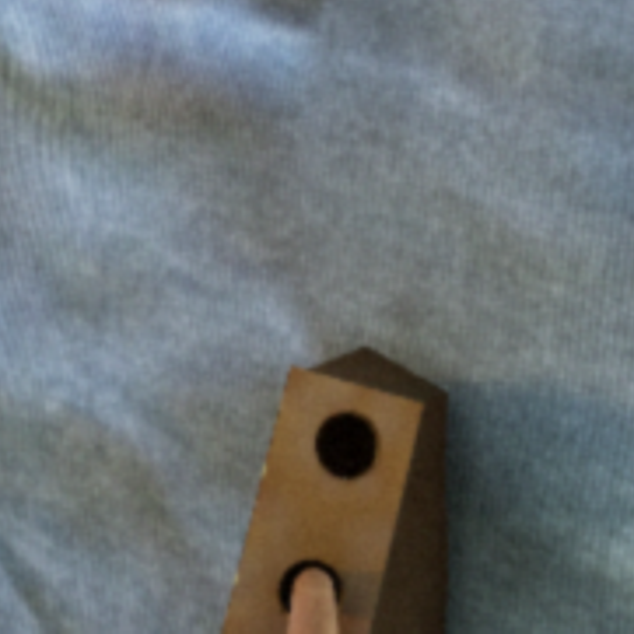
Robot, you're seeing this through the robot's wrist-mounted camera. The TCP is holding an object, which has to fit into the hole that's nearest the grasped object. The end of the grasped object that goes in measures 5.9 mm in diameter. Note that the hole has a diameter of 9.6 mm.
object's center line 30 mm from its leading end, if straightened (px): (315, 602)
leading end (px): (313, 588)
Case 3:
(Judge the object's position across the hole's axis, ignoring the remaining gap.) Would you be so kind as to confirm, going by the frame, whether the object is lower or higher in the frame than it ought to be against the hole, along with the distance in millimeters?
Higher, 1.0 mm
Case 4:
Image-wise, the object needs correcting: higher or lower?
Lower
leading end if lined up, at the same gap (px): (311, 595)
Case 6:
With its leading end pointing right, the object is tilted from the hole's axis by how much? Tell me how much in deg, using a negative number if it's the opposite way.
0.6
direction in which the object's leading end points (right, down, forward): [0.03, 0.24, 0.97]
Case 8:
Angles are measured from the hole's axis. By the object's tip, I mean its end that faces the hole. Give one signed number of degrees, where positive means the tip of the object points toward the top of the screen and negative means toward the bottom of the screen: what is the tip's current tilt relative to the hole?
5.0
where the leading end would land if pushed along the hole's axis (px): (313, 588)
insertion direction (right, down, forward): [0.02, 0.32, 0.95]
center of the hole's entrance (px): (310, 595)
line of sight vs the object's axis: 8.2 degrees
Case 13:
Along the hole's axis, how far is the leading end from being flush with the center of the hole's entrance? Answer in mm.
Can't tell exactly from nearly end-on: probably 0 to 22 mm. A look from the side would settle it.
